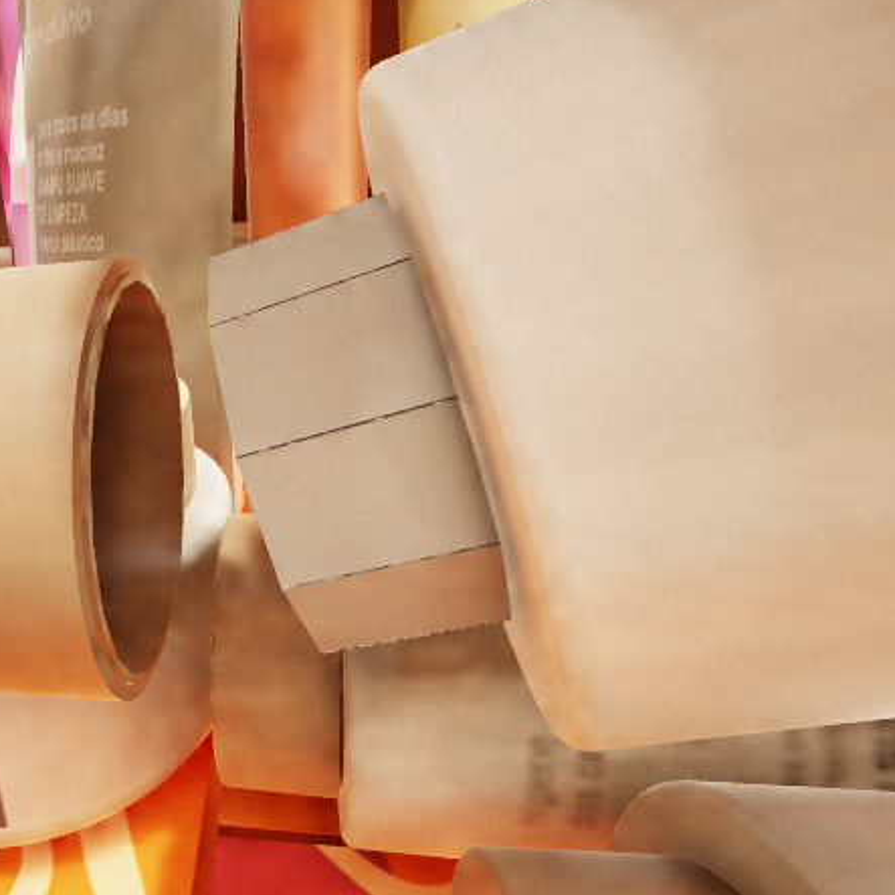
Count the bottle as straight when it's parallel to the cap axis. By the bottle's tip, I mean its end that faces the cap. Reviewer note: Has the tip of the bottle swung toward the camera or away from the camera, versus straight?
The tip has swung 9° away from the camera.

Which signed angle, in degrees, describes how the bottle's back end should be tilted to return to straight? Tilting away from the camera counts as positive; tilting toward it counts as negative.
+9°

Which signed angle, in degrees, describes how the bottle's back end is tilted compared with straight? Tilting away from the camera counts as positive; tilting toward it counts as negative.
-9°

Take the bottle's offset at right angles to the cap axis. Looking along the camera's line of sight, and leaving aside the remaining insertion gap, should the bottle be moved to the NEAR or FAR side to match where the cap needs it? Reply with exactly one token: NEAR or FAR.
FAR

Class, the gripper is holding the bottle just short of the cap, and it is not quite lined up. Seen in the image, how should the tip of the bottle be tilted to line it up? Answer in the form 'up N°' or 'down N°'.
up 14°

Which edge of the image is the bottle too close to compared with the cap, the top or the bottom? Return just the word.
top
